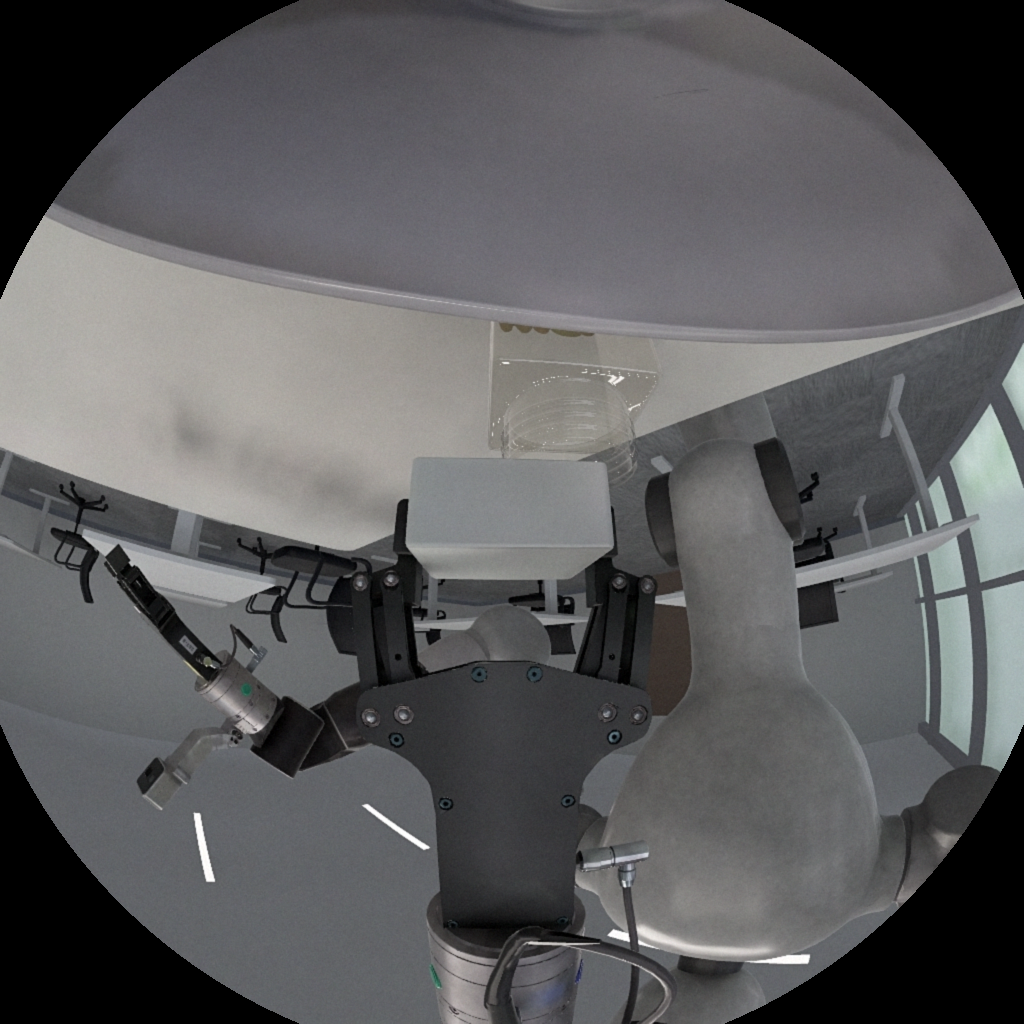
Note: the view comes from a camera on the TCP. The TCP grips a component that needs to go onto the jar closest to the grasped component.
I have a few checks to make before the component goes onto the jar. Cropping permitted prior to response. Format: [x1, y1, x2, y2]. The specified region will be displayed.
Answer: [240, 250, 720, 730]
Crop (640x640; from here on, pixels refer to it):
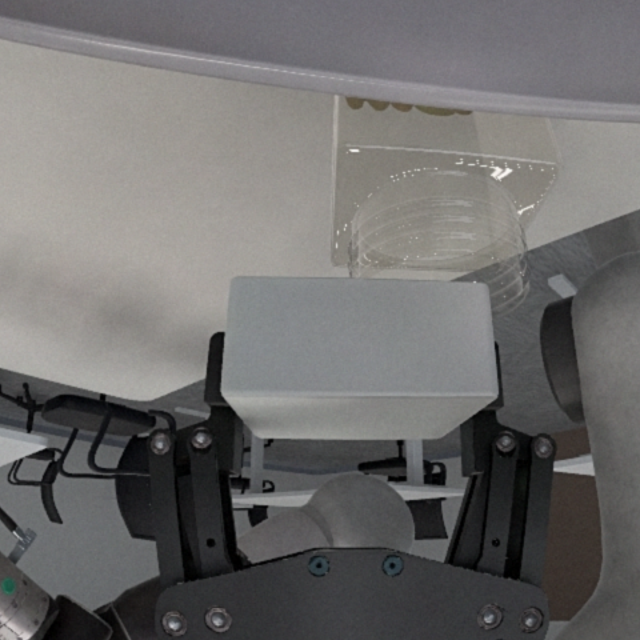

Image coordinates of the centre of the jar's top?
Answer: (441, 298)

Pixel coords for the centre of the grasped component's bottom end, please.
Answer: (354, 326)

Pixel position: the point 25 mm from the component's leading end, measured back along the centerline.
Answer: (354, 419)

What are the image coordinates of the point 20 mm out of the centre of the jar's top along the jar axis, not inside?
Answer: (447, 373)

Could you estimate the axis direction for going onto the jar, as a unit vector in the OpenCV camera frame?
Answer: [-0.01, -0.94, 0.35]

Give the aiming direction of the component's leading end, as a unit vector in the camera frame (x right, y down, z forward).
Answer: [-0.01, -0.95, 0.32]

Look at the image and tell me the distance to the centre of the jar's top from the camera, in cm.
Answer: 13.0 cm

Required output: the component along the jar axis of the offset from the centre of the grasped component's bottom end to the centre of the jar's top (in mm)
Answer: 4 mm

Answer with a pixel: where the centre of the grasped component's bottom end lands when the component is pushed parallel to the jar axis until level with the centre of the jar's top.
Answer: (354, 312)

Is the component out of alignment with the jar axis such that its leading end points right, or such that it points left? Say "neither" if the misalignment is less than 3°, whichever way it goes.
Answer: neither

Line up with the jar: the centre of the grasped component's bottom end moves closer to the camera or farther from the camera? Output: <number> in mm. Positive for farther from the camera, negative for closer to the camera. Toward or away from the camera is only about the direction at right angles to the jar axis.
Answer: -7

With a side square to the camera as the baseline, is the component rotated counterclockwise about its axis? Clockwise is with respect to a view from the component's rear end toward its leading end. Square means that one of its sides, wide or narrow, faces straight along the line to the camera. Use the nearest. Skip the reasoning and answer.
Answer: No

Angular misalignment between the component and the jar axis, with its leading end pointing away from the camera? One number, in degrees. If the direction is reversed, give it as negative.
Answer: -2

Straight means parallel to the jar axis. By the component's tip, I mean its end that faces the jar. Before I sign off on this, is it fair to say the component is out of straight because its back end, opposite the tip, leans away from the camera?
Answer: Yes
